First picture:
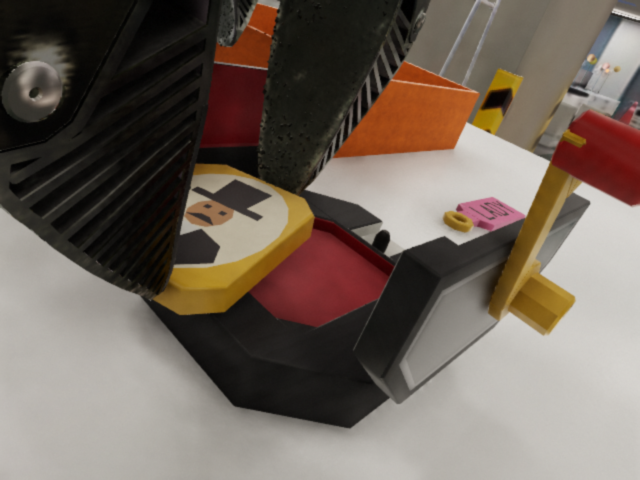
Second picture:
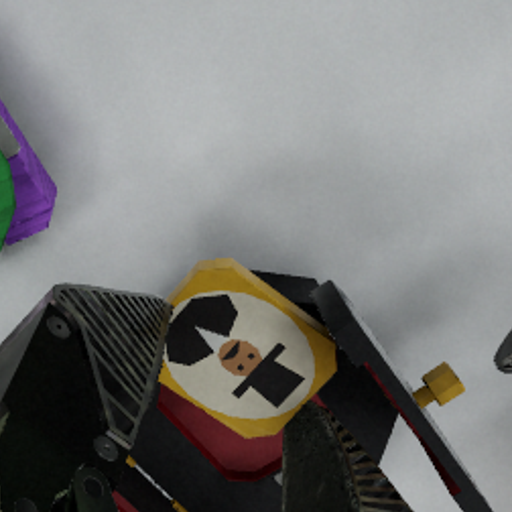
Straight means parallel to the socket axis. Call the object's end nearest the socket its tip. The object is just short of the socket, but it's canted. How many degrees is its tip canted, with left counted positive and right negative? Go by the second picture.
-2°

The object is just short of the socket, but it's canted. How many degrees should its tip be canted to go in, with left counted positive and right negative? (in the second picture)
+2°

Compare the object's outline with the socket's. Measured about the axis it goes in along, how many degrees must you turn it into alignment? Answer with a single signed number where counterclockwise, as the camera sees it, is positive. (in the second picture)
-17 degrees

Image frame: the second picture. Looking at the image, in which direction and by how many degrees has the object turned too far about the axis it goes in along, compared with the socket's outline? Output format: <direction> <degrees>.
counterclockwise 17

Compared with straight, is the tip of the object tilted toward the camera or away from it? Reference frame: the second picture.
The tip is tilted 8° away from the camera.

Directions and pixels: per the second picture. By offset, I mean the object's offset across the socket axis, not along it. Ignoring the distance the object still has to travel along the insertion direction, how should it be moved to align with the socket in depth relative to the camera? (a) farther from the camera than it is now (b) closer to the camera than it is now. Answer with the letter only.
a
